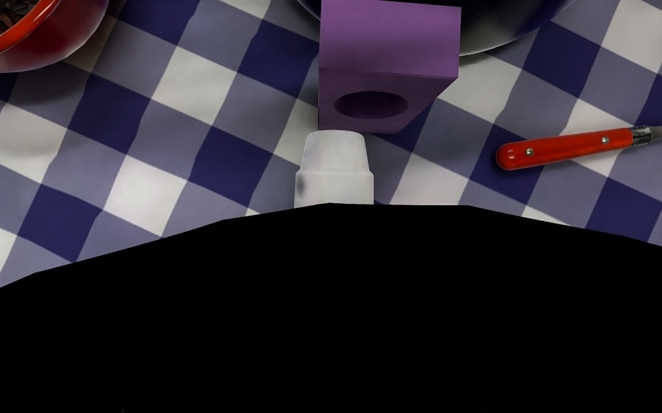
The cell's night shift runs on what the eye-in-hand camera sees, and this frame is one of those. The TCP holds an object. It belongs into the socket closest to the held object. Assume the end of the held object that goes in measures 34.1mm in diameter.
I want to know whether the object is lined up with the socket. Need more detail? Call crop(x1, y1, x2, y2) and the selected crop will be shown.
crop(180, 80, 410, 310)
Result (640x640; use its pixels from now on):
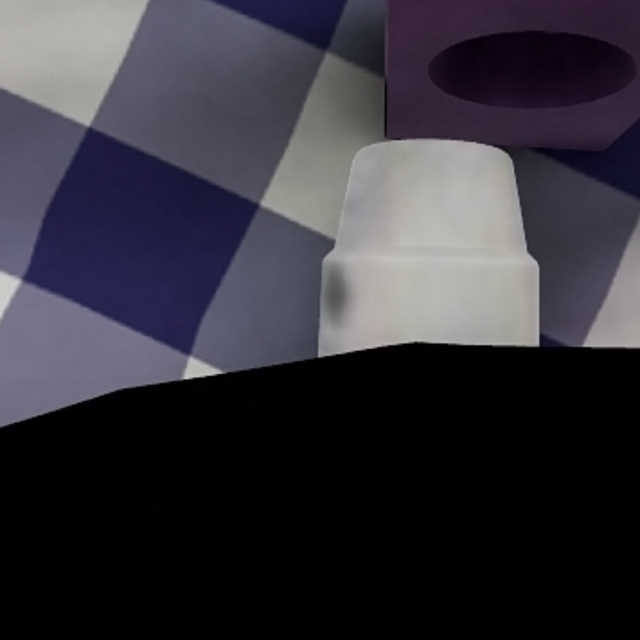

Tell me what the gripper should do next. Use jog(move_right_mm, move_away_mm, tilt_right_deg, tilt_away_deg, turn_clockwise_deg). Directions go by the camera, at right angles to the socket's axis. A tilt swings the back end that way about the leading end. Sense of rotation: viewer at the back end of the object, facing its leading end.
jog(17.0, 2.0, -1, -5, 0)
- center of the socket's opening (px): [530, 75]
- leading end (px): [433, 150]
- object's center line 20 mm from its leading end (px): [430, 260]
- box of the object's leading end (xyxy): [355, 135, 510, 162]
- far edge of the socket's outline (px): [523, 108]
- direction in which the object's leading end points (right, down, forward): [0.02, -1.00, -0.09]
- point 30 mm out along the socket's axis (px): [522, 238]
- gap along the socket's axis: 14.8 mm
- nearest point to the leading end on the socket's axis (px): [526, 155]
